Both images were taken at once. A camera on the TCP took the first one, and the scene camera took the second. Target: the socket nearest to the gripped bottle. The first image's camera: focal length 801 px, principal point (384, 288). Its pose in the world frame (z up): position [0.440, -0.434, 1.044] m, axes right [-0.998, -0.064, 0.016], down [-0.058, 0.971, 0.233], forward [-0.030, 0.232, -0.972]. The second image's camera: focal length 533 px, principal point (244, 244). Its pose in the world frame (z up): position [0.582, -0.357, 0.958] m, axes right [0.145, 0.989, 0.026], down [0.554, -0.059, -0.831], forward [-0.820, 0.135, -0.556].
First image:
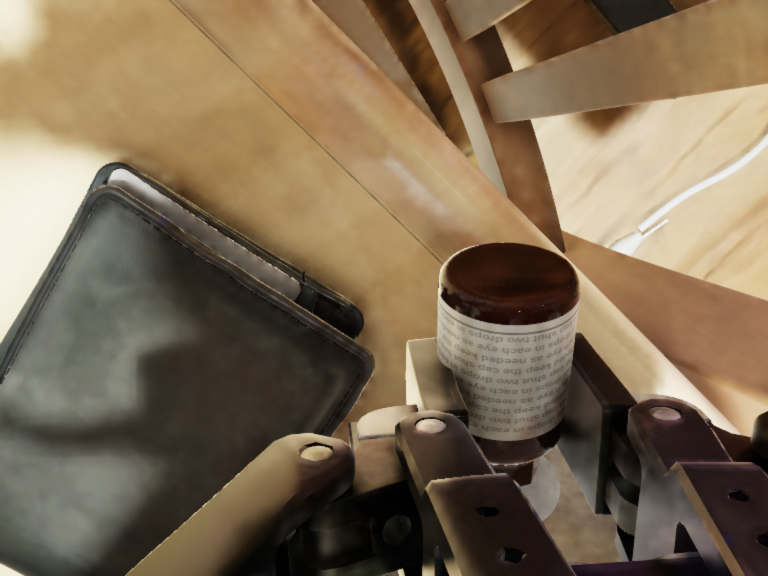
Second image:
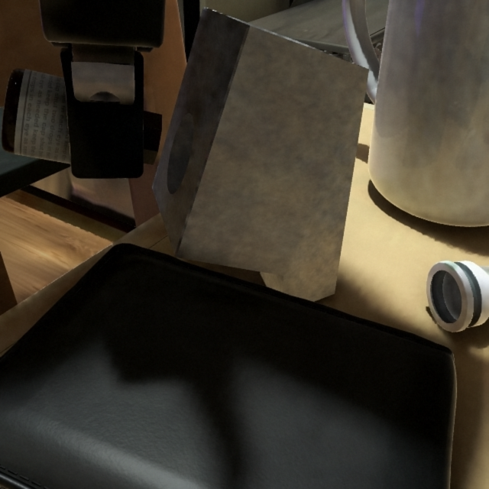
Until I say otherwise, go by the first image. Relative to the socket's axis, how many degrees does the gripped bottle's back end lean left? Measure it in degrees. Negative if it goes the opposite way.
0

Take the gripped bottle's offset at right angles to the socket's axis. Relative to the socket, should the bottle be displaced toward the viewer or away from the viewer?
Away from the viewer

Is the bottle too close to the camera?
Yes.

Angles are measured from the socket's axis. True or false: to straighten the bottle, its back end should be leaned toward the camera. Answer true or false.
true
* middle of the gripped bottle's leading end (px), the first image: (496, 462)
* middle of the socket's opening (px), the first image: (495, 481)
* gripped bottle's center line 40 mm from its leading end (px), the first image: (507, 302)
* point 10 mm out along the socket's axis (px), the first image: (497, 449)
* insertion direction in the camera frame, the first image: [0.02, 0.84, 0.54]
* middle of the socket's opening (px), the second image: (179, 153)
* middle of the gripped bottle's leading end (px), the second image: (156, 139)
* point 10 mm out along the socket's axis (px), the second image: (151, 147)
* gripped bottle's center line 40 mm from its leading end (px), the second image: (31, 114)
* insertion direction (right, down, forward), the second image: [0.91, 0.17, 0.38]
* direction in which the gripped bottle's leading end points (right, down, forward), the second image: [0.93, 0.13, 0.35]
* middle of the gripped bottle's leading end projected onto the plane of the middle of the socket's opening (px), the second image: (182, 146)
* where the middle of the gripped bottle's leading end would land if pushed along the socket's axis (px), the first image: (494, 492)
